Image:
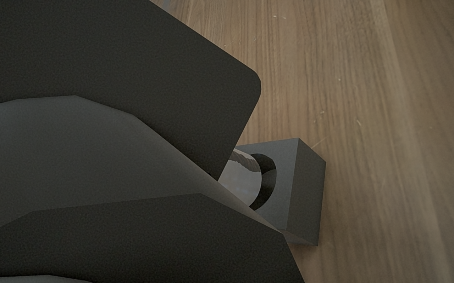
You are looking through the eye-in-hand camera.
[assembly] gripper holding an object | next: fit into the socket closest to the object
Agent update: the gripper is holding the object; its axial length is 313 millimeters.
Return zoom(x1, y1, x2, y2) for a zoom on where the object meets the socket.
zoom(170, 120, 310, 260)
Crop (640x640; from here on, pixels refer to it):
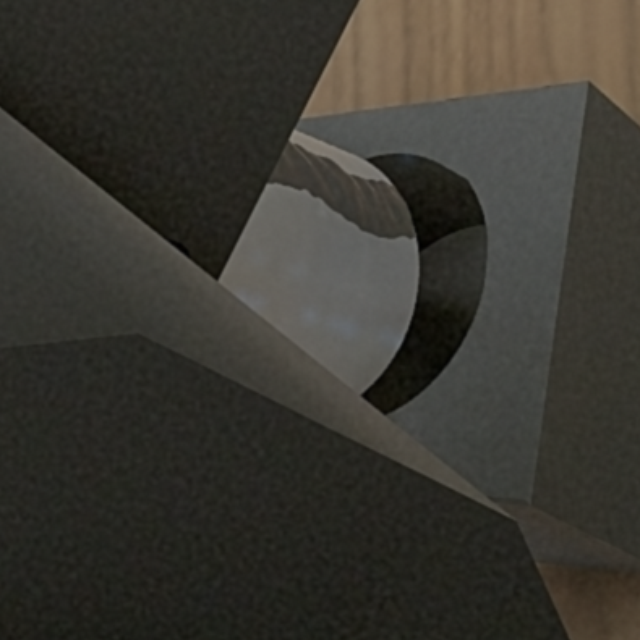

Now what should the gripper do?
Tilt the object's back end 7.9° toward the top of the picture and 6.6° further from the camera, pivoting on its leading end. Move the object 4.7 mm toward the top of the picture and 6.8 mm nearer to the camera. Then push it straight in.

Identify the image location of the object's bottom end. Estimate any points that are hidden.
(304, 284)

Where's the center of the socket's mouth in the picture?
(361, 285)

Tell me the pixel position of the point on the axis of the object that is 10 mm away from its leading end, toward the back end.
(267, 273)

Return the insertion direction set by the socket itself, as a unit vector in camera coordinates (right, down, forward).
[0.63, 0.43, 0.65]

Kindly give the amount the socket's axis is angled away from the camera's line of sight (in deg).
42.4°

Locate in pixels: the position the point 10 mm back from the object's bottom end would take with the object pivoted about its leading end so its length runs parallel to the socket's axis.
(267, 263)

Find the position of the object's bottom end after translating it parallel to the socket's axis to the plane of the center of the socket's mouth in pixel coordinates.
(321, 294)
